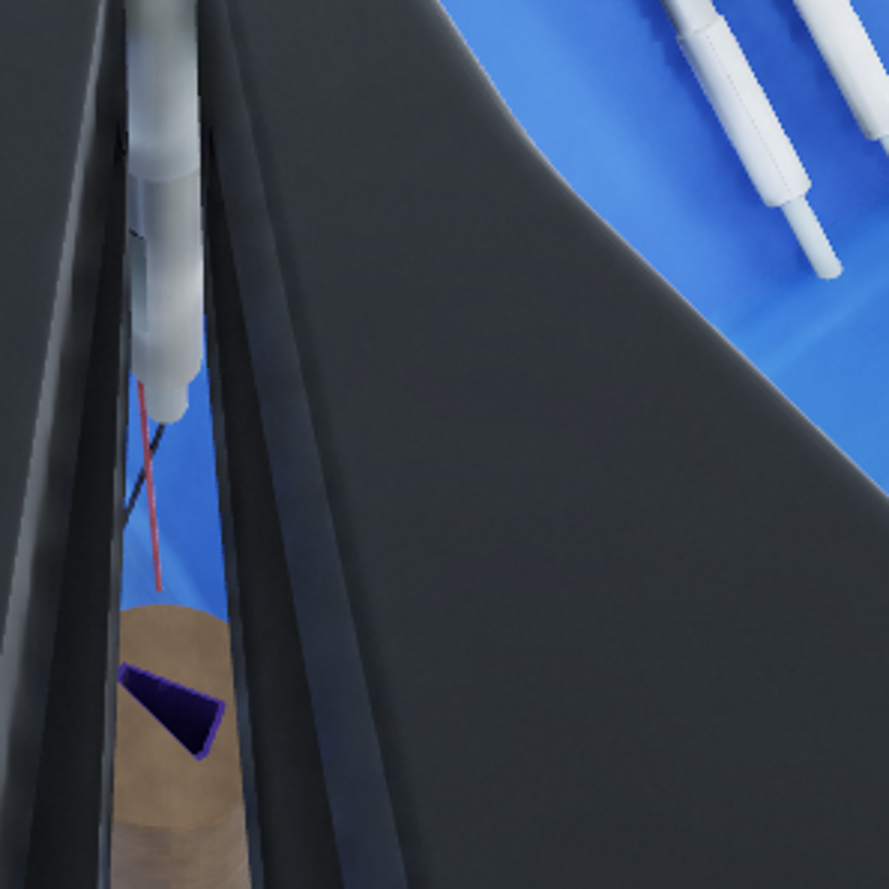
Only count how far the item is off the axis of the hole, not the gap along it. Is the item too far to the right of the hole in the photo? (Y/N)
N

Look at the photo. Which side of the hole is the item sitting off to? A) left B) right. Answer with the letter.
A

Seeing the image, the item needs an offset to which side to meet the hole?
The right

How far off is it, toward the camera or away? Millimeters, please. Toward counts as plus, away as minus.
-8.3 mm

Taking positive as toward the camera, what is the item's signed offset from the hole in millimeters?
-8.3 mm
